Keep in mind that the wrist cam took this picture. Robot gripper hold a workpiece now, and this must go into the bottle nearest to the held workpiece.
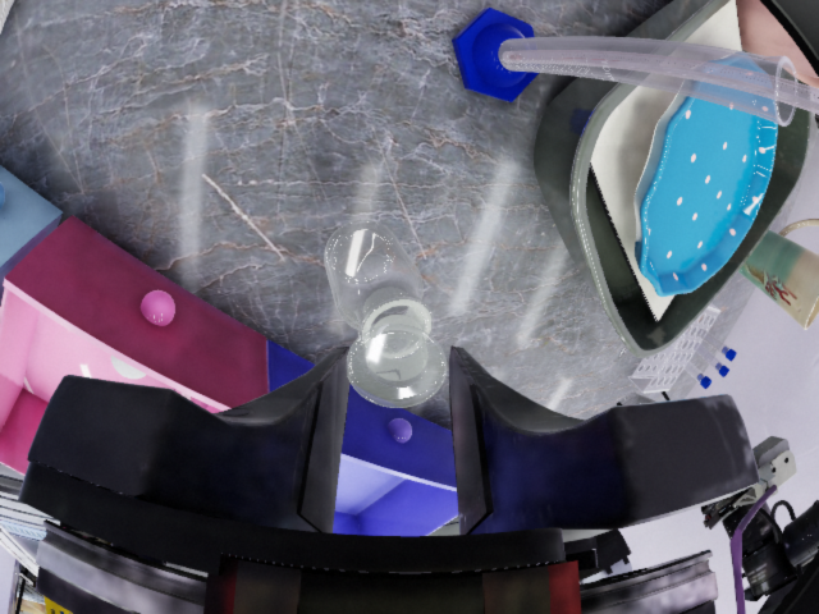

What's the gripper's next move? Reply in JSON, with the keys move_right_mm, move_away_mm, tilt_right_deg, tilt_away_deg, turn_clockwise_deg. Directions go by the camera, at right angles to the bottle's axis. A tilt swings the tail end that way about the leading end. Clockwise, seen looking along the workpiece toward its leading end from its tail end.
{"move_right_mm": 1.6, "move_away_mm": 1.3, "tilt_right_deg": 14, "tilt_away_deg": 12, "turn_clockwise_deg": 0}
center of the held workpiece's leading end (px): [397, 337]
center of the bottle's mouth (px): [397, 330]
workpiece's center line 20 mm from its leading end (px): [396, 365]
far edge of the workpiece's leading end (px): [405, 358]
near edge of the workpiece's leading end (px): [388, 315]
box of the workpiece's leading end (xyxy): [370, 314, 423, 359]
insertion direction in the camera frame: [-0.30, -0.53, 0.79]
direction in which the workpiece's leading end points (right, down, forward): [-0.01, -0.46, 0.89]
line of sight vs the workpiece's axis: 32°
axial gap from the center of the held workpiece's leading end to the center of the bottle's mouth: 6 mm
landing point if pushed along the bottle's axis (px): [393, 330]
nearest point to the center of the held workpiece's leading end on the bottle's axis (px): [401, 338]
